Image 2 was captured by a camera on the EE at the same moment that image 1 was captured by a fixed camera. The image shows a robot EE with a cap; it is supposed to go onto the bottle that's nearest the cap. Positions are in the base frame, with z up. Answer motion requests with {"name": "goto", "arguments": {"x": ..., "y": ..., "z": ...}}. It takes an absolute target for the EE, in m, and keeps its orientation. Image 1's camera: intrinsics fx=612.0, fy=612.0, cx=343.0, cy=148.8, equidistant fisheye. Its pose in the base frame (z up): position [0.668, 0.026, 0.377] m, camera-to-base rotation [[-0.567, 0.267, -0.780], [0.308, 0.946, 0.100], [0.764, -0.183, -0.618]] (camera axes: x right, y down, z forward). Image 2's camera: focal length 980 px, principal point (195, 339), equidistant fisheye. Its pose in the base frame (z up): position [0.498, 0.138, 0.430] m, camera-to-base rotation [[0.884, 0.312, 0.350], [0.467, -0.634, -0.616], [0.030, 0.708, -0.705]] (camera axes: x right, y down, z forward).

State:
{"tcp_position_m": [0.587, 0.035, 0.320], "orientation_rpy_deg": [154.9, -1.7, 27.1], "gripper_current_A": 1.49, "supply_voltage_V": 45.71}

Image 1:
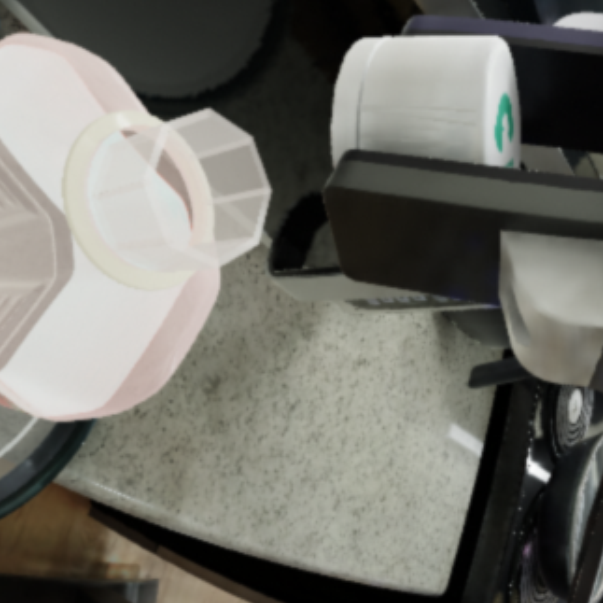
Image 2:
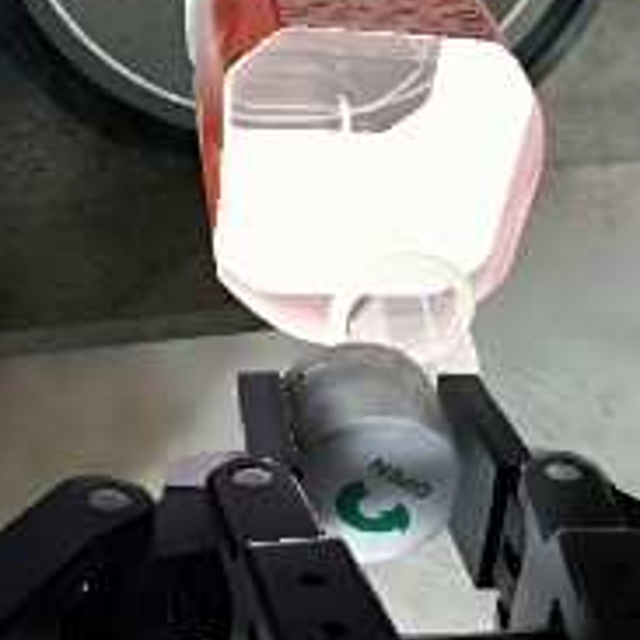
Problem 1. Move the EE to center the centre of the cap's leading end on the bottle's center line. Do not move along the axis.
{"name": "goto", "arguments": {"x": 0.608, "y": 0.034, "z": 0.320}}
